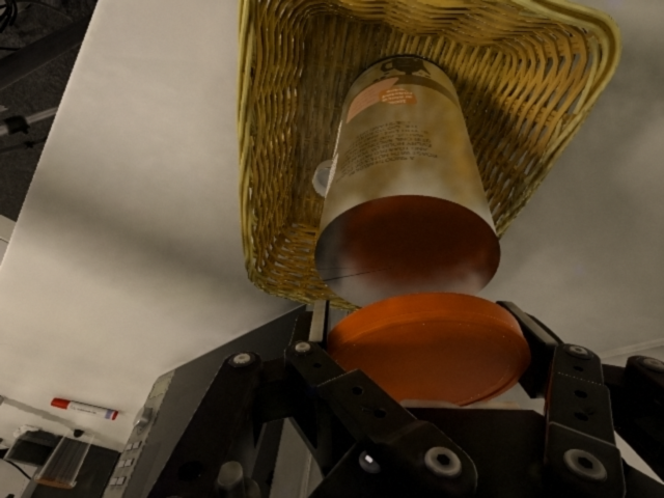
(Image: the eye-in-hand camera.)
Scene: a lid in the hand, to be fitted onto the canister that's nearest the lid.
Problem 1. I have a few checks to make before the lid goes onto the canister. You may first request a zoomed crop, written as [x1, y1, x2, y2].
[140, 50, 550, 460]
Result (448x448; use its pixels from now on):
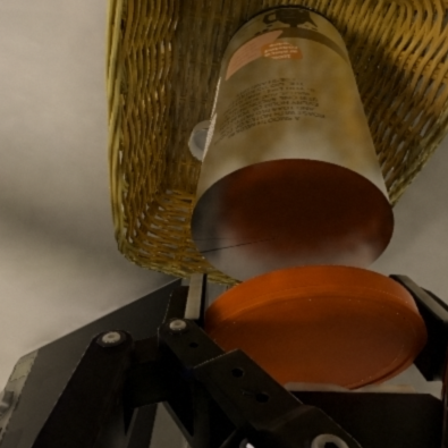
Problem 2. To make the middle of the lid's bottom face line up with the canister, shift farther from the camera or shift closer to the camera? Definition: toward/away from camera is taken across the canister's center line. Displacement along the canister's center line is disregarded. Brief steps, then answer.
Leading end at [304, 331], canister at [287, 236]
Gap along the axis ≈ 26.3 mm
Pushed straight on, it lands at [301, 271]
Its miss has a component of 35.7 px farther from the camera
Scale that way ≈ 1.57 px/mm
Offset = 35.7 / 1.57 = 22.7 mm
Answer: closer
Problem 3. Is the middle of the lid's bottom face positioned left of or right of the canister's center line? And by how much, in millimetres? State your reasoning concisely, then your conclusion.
Leading end at [304, 331], canister at [287, 236]
Gap along the axis ≈ 26.3 mm
Pushed straight on, it lands at [301, 271]
Its miss has a component of 11.8 px right
Scale that way ≈ 2.63 px/mm
Offset = 11.8 / 2.63 = 4.5 mm
Answer: 4.5 mm right
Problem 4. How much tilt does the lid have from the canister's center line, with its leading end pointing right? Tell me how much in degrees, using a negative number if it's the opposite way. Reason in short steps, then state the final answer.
Leading end at [304, 331]
10 mm back along its center line: [309, 357]
If it were straight, that would be at [305, 358]
The difference has a component of 3.5 px right
At about 2.99 px/mm, that's 3.5 / 2.99 = 1.2 mm
Its tail end leans asin(1.2 / 10) = 7° that way, so its leading end points left
Answer: -7
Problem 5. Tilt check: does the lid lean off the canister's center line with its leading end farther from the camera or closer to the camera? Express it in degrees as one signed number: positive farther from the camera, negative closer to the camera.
+3
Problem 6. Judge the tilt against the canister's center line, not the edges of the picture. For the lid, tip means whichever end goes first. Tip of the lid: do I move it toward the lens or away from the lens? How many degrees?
Toward the lens, 3°
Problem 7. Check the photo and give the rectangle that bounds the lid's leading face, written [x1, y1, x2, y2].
[199, 264, 415, 377]
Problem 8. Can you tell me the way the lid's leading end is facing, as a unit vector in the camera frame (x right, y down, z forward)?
[0.00, -0.69, 0.72]
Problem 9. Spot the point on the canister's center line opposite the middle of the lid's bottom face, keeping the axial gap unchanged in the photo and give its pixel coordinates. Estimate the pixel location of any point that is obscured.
[289, 298]
